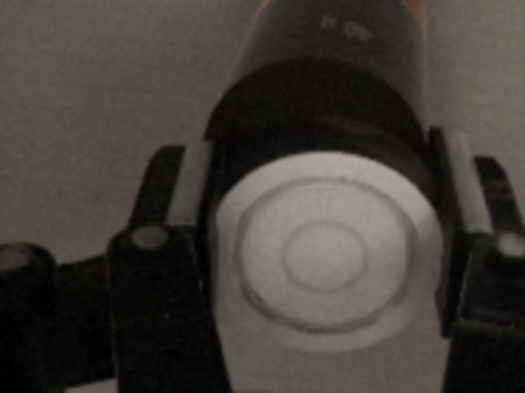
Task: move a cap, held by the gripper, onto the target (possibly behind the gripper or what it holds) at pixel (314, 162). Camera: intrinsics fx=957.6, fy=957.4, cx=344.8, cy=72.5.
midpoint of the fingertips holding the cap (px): [326, 159]
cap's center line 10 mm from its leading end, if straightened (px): [321, 247]
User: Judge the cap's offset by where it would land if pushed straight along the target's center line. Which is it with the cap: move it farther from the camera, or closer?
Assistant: Move it closer to the camera, 9.4 mm.
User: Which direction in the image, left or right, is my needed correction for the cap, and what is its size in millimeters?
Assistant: Left, 3.8 mm
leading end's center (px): [326, 215]
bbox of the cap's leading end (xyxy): [213, 116, 437, 305]
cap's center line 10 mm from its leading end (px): [325, 248]
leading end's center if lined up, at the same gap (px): [313, 167]
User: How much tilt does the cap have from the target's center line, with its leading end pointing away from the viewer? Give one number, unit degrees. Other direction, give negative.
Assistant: -0.7
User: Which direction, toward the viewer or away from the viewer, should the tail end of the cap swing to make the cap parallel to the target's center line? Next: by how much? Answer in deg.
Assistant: 0.7° toward
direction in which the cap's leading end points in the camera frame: [0.00, -0.43, 0.90]
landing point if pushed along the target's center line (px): [327, 210]
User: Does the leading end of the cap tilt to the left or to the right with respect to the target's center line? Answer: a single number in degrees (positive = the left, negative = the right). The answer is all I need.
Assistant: 4.5
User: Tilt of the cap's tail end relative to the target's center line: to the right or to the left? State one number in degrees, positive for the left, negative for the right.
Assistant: -4.5
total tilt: 4.6°
